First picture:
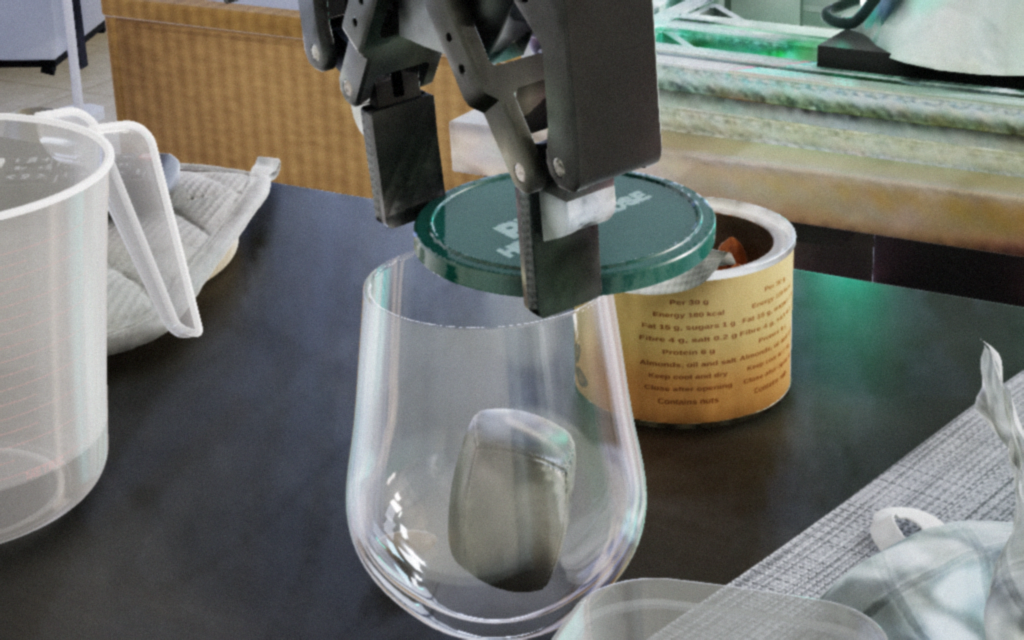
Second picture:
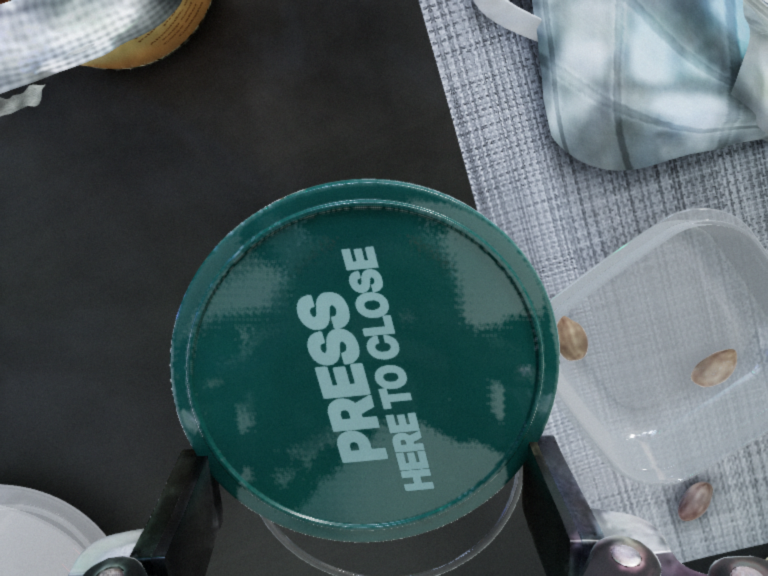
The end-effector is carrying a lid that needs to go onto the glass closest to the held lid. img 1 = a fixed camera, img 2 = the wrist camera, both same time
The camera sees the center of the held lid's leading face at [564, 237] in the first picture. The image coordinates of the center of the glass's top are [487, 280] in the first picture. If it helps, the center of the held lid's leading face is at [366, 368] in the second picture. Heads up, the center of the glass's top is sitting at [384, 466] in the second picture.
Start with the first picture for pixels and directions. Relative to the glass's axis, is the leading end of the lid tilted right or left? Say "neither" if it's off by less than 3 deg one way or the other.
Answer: neither
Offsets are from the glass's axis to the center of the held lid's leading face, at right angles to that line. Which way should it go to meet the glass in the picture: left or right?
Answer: Left
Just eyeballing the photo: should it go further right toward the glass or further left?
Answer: It should go further left.
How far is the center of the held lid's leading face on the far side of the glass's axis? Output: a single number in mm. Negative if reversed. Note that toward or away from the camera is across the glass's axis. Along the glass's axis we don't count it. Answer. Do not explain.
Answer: 18.4
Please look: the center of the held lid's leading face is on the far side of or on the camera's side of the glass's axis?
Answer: Far side
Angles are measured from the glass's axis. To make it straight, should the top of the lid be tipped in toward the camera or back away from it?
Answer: It should be tipped 2 degrees back away from the camera.
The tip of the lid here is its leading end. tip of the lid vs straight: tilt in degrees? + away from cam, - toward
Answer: +2°
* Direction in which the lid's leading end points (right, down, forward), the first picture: [0.04, 0.91, 0.42]
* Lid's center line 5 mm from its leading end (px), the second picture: [365, 377]
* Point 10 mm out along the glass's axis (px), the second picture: [383, 488]
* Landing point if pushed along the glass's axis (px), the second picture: [367, 359]
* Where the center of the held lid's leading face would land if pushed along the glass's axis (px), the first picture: [564, 255]
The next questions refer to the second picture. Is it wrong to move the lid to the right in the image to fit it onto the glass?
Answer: No
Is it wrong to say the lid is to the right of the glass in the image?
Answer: Yes
